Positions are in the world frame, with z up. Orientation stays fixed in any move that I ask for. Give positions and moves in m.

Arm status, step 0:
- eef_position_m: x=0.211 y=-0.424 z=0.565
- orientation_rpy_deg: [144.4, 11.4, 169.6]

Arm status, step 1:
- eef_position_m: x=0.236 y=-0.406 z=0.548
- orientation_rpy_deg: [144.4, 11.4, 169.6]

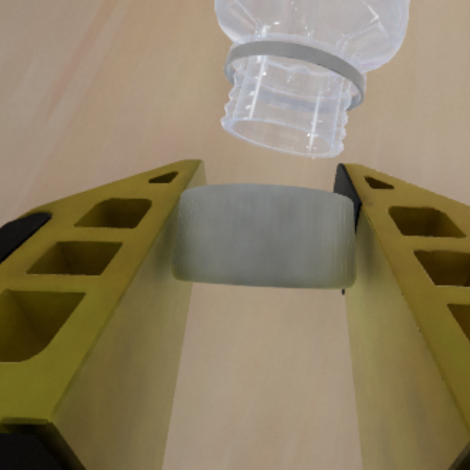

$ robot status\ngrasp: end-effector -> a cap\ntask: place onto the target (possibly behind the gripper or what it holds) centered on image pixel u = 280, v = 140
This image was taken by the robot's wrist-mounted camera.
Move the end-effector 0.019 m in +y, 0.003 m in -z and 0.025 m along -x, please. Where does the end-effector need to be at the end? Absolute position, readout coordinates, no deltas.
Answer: x=0.211 y=-0.387 z=0.545
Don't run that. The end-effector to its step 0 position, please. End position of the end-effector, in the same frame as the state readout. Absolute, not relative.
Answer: x=0.211 y=-0.424 z=0.565
